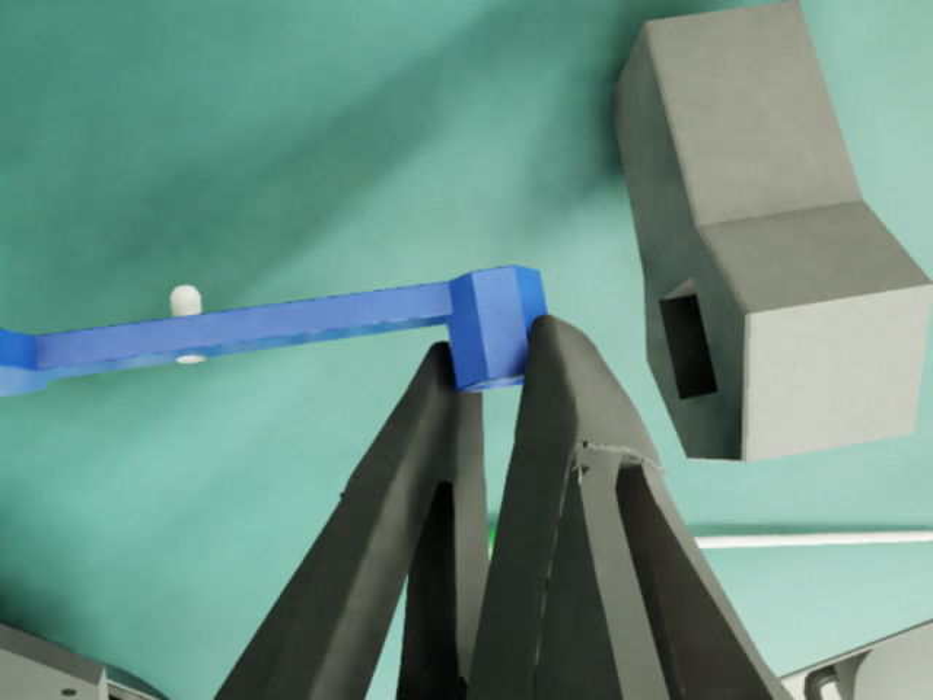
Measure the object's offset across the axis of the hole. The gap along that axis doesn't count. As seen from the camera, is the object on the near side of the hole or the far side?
far
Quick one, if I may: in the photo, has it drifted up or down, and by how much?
Up, 7.4 mm
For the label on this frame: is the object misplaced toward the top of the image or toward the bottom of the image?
Top
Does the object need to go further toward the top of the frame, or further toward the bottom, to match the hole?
Further toward the bottom
